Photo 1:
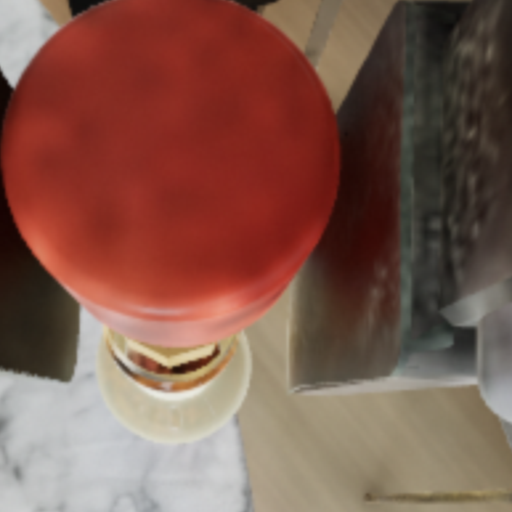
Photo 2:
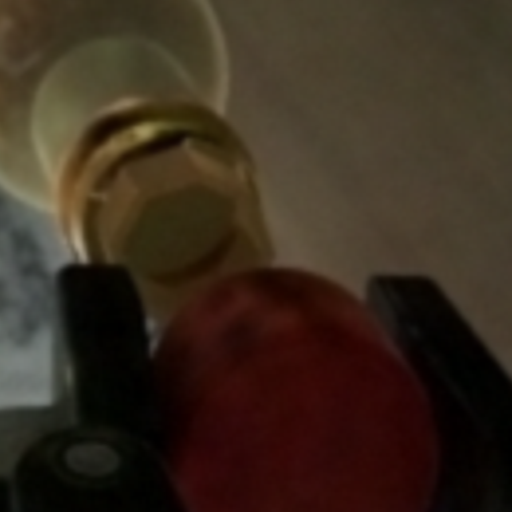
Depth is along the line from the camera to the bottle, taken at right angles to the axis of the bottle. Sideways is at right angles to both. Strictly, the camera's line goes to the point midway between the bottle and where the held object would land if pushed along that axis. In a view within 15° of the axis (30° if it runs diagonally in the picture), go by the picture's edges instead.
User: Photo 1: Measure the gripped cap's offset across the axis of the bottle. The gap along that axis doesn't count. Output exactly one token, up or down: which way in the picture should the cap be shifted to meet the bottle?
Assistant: up
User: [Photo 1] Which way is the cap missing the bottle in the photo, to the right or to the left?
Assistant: It's missing it to the right.
